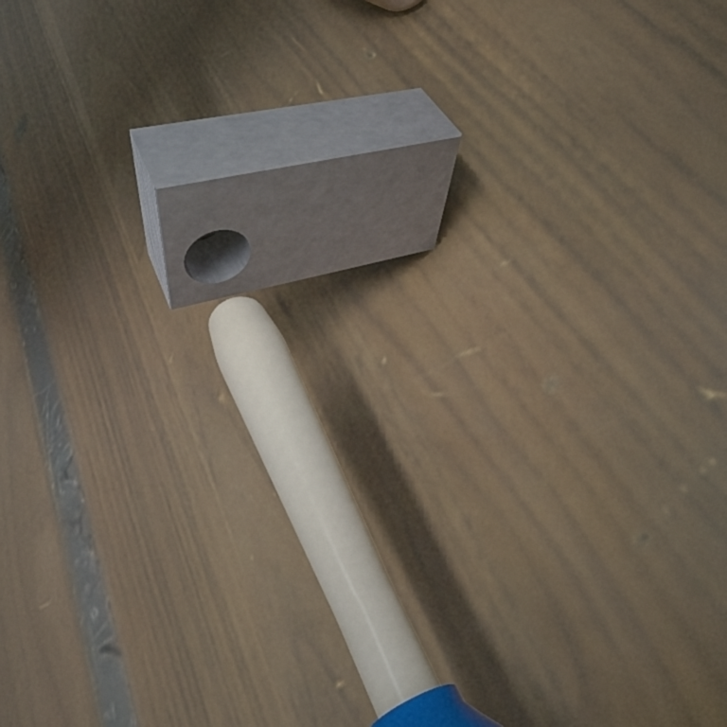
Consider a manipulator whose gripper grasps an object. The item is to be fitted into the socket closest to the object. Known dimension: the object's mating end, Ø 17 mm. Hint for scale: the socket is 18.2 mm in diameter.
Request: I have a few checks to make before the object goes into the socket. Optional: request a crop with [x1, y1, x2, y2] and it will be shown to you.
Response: [30, 170, 450, 590]
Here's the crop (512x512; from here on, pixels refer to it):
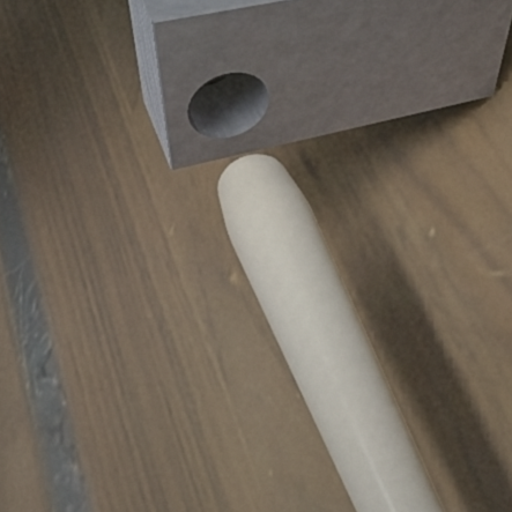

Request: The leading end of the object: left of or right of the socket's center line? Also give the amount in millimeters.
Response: 2.4 mm left

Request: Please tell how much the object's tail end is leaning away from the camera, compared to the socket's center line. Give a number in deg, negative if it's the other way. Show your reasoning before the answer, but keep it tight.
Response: Leading end at (248, 173)
50 mm back along its center line: (333, 365)
If it were straight, that would be at (338, 366)
The difference has a component of 2.7 px towards the camera
At about 2.69 px/mm, that's 2.7 / 2.69 = 1.0 mm
Its tail end leans asin(1.0 / 50) = 1° that way, so its leading end points away from the camera
Answer: -1

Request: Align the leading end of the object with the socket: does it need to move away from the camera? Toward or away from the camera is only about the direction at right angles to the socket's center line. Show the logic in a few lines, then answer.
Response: Leading end at (248, 173), socket at (229, 106)
Gap along the axis ≈ 17.6 mm
Pushed straight in, it lands at (222, 118)
Its miss has a component of 8.6 px away from the camera
Scale that way ≈ 3.35 px/mm
Offset = 8.6 / 3.35 = 2.6 mm
Answer: No

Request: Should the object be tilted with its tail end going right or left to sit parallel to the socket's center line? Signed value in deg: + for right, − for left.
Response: 1
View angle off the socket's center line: 44°
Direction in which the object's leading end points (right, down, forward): [-0.40, -0.72, 0.57]
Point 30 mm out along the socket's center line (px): (275, 203)
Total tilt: 1°
